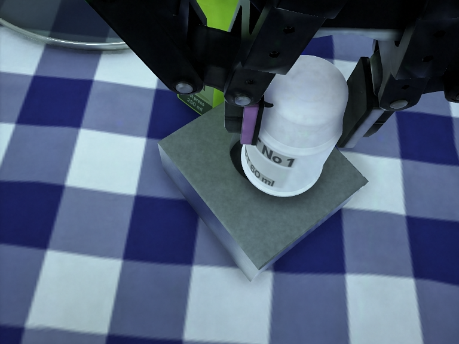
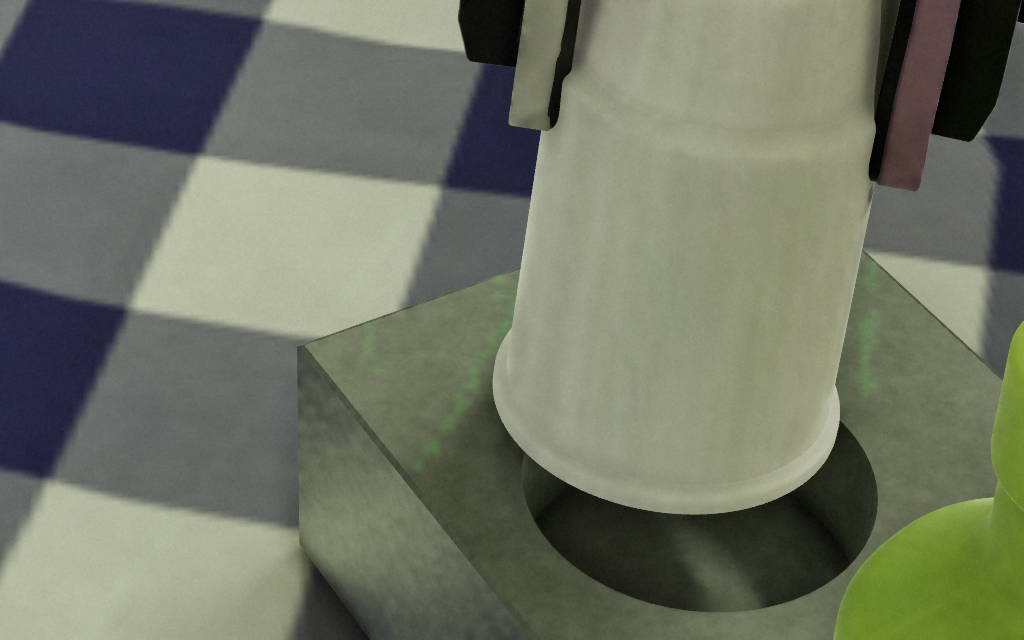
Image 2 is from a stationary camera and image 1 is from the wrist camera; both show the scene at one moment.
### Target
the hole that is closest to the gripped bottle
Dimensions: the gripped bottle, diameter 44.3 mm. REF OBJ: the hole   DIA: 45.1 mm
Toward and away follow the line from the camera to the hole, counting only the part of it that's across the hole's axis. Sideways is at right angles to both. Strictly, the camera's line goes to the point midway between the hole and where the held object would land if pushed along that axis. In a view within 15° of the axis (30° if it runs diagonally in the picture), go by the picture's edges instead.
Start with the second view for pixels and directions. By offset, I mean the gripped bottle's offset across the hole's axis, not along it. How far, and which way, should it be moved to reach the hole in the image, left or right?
5.6 mm right
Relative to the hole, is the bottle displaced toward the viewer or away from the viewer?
Away from the viewer
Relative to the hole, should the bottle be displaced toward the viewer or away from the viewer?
Toward the viewer
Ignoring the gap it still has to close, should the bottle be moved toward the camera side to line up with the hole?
Yes
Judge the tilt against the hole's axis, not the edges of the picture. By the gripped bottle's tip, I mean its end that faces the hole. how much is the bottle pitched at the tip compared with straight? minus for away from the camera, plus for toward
+4°
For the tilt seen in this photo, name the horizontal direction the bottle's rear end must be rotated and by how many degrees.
Left, 2°
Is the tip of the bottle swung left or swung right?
It's swung left.
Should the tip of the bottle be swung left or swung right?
It should be swung right.
